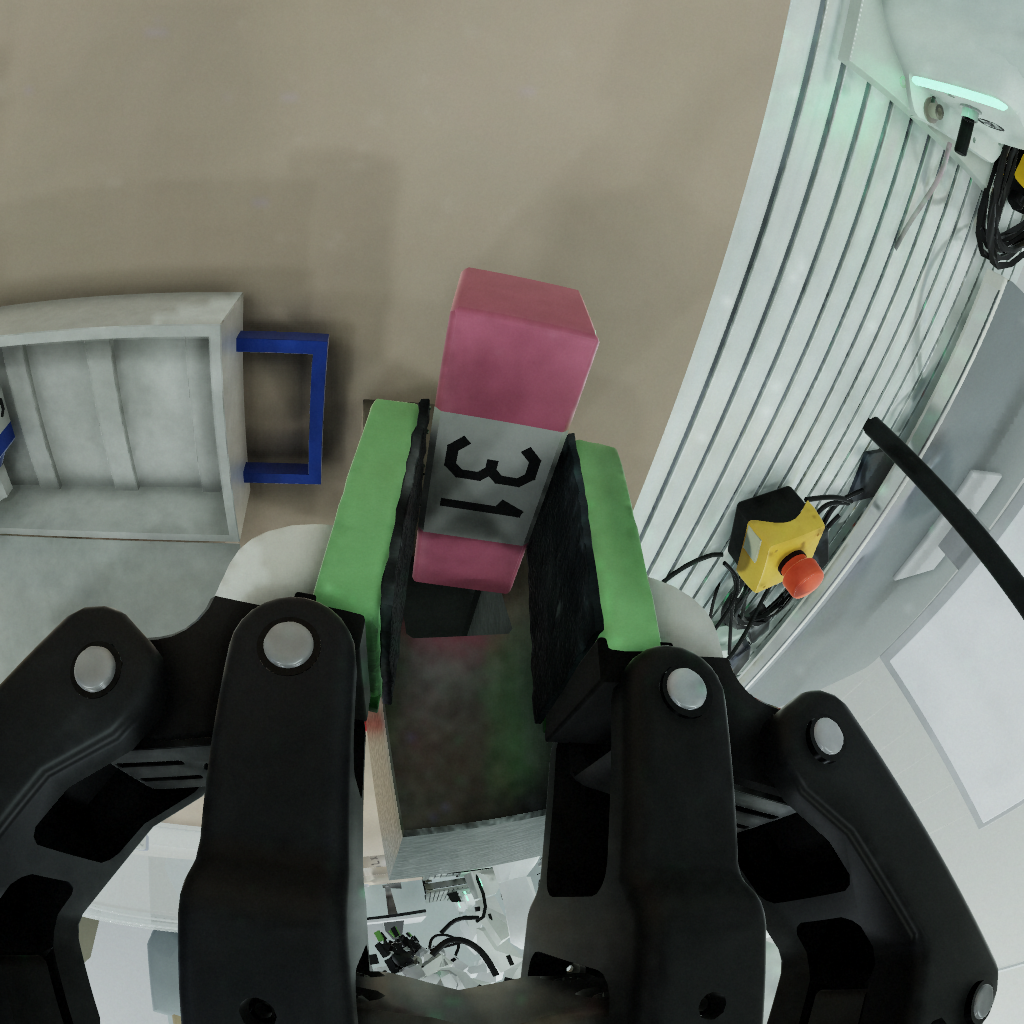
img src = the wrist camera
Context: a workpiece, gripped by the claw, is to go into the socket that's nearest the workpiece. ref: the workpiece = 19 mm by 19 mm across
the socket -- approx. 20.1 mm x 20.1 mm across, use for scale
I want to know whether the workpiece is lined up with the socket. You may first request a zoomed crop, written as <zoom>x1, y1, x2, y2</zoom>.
<zoom>210, 170, 730, 690</zoom>
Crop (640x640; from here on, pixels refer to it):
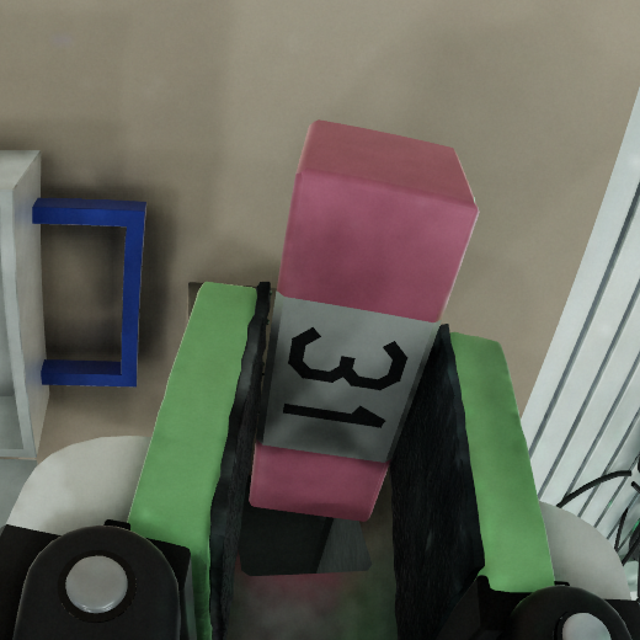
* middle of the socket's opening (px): (298, 521)
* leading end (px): (312, 471)
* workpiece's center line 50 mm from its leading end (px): (380, 186)
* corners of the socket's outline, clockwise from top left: (229, 475), (345, 475), (374, 570), (242, 576)
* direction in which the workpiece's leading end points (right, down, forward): [-0.22, 0.70, 0.68]
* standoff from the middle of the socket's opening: 2.9 mm
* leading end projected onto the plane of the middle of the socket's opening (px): (308, 484)
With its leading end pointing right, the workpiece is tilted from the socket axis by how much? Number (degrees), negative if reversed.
1
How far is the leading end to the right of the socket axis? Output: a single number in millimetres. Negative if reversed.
0.1
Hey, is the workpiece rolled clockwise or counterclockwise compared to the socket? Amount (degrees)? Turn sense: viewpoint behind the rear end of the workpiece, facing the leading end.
clockwise, 13 degrees
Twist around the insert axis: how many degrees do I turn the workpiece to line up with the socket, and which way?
13°, counterclockwise
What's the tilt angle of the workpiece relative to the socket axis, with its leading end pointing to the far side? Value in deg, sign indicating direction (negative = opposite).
5
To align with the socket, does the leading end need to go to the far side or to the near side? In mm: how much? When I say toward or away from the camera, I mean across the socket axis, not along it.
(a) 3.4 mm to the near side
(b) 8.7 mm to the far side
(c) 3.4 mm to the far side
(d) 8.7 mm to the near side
d
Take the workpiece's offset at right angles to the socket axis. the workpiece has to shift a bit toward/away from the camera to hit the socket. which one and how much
toward, 8.7 mm
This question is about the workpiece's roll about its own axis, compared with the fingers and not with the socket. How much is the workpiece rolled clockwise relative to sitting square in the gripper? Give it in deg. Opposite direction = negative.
0
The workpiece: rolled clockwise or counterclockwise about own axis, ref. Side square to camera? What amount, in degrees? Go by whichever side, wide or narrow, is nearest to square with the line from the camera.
counterclockwise, 7 degrees
